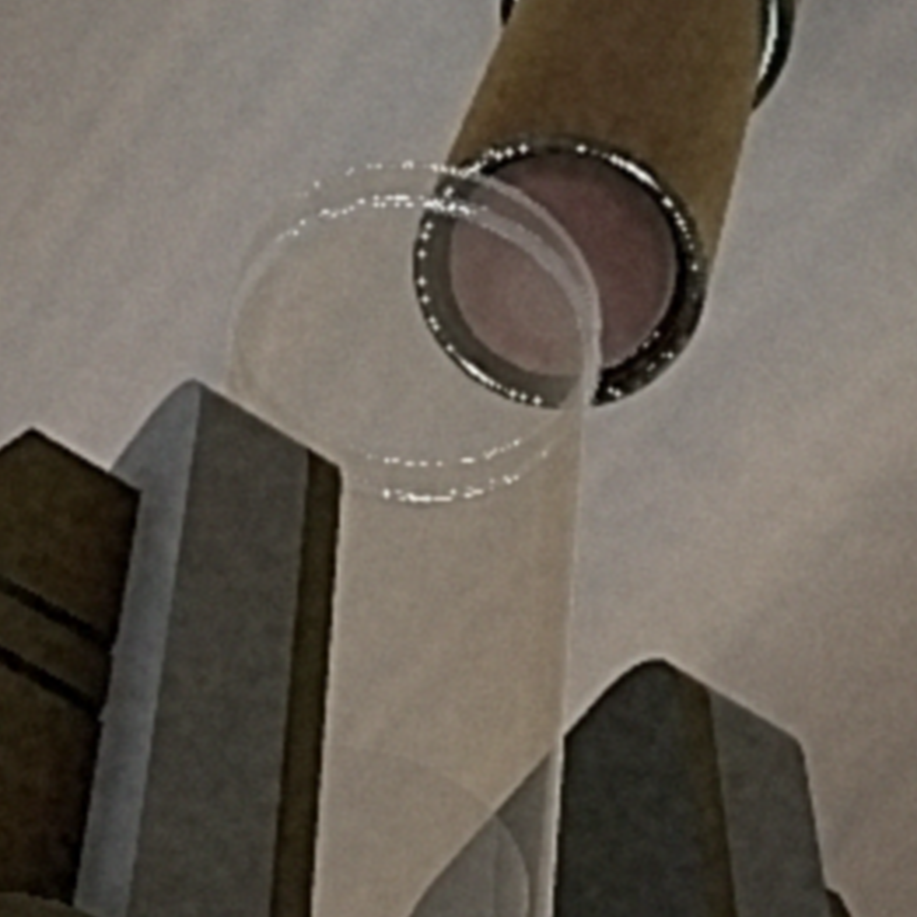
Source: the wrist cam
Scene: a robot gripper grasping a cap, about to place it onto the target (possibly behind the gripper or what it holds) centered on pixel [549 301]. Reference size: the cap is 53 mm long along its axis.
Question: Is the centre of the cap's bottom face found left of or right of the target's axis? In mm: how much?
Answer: left, 5.9 mm
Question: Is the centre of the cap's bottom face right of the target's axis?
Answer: no
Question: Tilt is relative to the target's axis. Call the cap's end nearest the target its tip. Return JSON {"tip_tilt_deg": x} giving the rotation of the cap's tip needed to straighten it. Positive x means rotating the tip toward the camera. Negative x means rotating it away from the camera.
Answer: {"tip_tilt_deg": -9}
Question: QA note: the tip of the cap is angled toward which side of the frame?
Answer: Left
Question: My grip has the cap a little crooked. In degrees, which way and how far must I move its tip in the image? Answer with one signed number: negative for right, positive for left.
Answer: -8°
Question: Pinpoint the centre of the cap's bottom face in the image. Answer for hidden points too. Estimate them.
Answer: (416,317)
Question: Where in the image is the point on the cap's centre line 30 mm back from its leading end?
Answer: (360,732)
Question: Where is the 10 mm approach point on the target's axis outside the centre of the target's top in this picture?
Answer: (520,388)
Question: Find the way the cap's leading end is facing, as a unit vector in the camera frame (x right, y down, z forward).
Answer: [0.07, -0.70, 0.72]
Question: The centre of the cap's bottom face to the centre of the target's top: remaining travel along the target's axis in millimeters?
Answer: 3.8 mm
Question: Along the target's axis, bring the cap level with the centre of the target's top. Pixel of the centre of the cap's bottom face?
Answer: (429,286)
